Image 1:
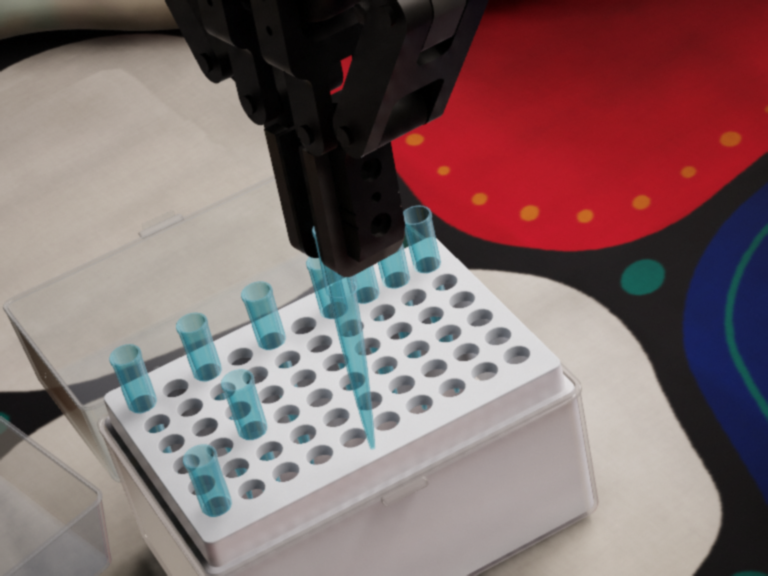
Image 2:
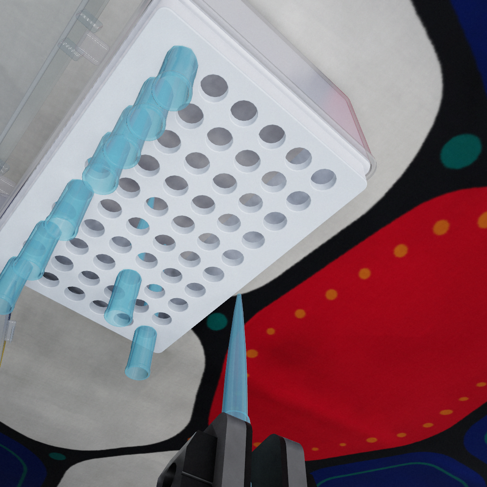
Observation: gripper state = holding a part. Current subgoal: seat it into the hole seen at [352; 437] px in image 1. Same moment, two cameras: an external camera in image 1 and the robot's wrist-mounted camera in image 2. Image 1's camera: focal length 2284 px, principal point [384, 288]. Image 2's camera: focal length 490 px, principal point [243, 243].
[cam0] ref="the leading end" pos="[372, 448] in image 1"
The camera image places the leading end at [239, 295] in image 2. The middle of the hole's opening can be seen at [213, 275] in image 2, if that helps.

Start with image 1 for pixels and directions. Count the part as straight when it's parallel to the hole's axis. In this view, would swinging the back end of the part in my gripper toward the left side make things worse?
No
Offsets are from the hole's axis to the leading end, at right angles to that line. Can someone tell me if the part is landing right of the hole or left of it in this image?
It's landing right of it.
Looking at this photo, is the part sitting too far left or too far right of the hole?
It's sitting too far right.
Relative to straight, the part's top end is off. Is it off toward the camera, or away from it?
away
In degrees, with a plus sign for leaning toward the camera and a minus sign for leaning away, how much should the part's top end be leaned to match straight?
+5°
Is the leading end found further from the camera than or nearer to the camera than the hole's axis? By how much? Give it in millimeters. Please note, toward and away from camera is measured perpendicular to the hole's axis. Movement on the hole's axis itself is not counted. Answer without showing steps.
10 mm nearer
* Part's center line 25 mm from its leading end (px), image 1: [358, 373]
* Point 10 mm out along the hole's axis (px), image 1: [345, 410]
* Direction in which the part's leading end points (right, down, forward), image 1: [0.15, 0.83, 0.54]
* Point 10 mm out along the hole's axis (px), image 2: [211, 295]
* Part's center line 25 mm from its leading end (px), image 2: [237, 346]
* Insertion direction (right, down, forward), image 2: [0.02, -0.64, 0.77]
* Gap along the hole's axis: 3 mm
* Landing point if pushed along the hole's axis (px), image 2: [239, 288]
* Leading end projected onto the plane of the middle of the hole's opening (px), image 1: [375, 457]
